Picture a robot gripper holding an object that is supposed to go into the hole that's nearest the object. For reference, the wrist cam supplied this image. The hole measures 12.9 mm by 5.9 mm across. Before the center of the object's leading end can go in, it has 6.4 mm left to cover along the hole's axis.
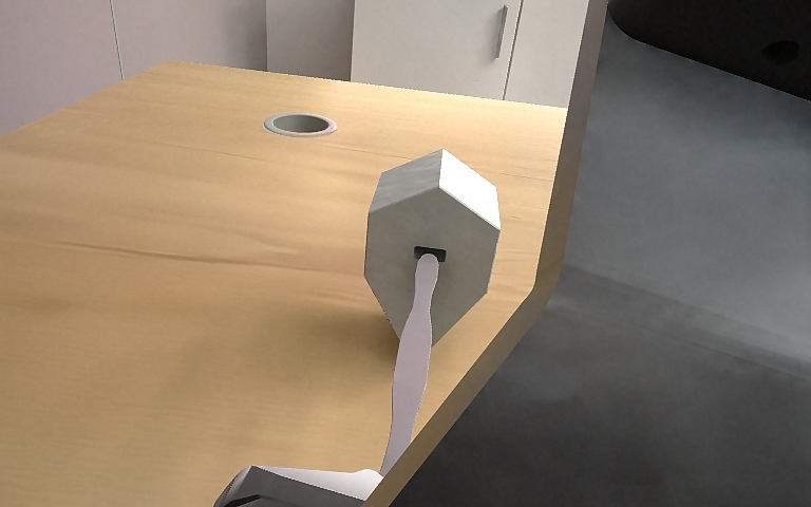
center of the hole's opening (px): [429, 254]
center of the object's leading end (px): [429, 254]
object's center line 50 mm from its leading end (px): [415, 341]
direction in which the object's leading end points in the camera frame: [0.12, -0.52, 0.84]
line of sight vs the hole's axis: 30.4 degrees
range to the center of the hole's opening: 21.8 cm
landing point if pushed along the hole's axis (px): [430, 245]
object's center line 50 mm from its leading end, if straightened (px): [420, 338]
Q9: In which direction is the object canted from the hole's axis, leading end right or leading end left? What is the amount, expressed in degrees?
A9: right, 1.4 degrees
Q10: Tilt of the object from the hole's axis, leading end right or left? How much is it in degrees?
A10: right, 1.4 degrees
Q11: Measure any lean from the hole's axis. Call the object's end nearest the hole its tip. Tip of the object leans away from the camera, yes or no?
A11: No
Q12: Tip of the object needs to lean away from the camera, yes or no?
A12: Yes
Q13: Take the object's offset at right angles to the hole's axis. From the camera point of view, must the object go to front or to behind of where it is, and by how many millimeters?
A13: To behind, 3.8 mm
